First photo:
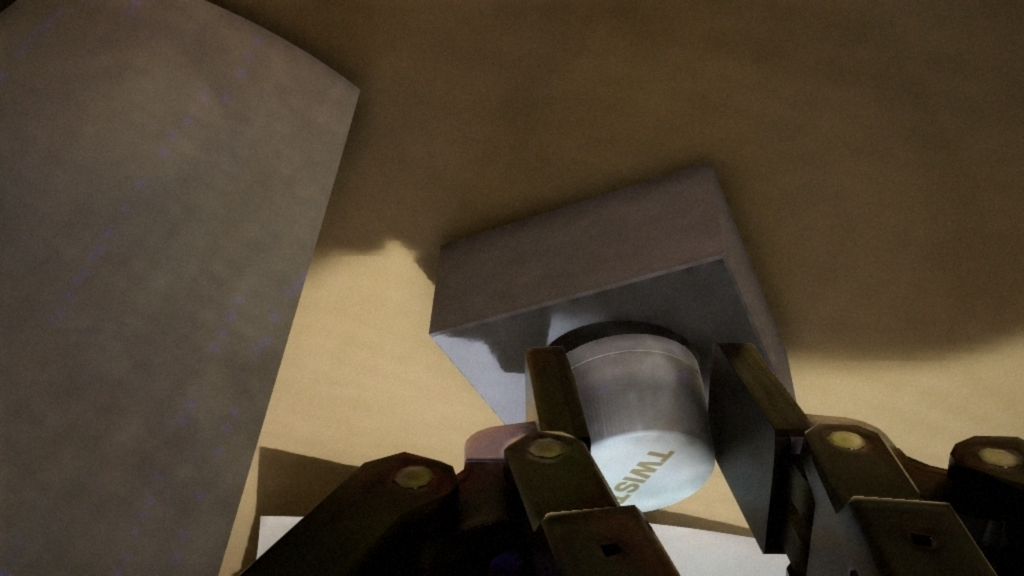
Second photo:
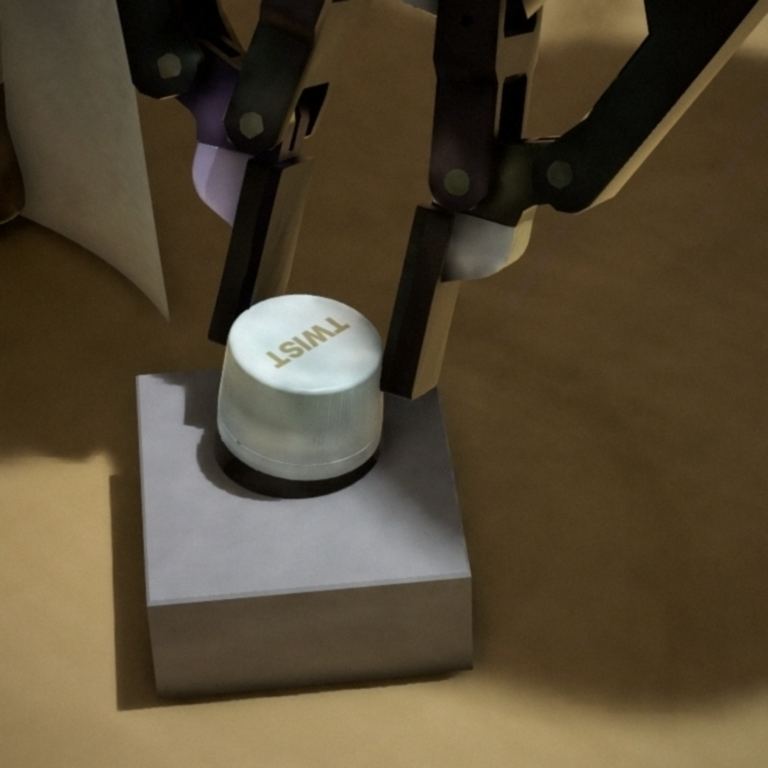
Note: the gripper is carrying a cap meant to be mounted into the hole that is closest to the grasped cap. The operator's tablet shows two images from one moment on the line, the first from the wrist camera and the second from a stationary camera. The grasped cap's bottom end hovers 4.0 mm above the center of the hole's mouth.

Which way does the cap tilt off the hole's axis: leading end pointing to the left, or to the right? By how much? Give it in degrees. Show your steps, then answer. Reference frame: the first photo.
Leading end at (620, 383)
20 mm back along its center line: (637, 468)
If it were straight, that would be at (623, 470)
The difference has a component of 13.3 px to the right
At about 5.34 px/mm, that's 13.3 / 5.34 = 2.5 mm
Its tail end leans asin(2.5 / 20) = 7° that way, so its leading end points to the left
Answer: 7° left

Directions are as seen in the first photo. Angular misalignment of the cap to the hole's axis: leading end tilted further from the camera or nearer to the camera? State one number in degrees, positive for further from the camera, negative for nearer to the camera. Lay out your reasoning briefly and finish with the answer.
Leading end at (620, 383)
20 mm back along its center line: (637, 468)
If it were straight, that would be at (623, 470)
The difference has a component of 0.7 px nearer to the camera
At about 2.74 px/mm, that's 0.7 / 2.74 = 0.3 mm
Its tail end leans asin(0.3 / 20) = 1° that way, so its leading end points further from the camera
Answer: 1
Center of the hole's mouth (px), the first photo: (618, 370)
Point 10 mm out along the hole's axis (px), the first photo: (620, 410)
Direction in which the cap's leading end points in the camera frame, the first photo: [-0.08, -0.73, 0.68]
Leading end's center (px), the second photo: (299, 424)
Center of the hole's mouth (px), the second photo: (298, 442)
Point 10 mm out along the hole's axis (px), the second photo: (295, 403)
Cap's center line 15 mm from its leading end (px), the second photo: (305, 367)
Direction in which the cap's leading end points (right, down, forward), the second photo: [-0.09, 0.74, 0.66]
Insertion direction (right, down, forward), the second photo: [0.03, 0.76, 0.65]
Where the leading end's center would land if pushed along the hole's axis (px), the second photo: (300, 439)
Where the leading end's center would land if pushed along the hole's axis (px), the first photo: (619, 367)
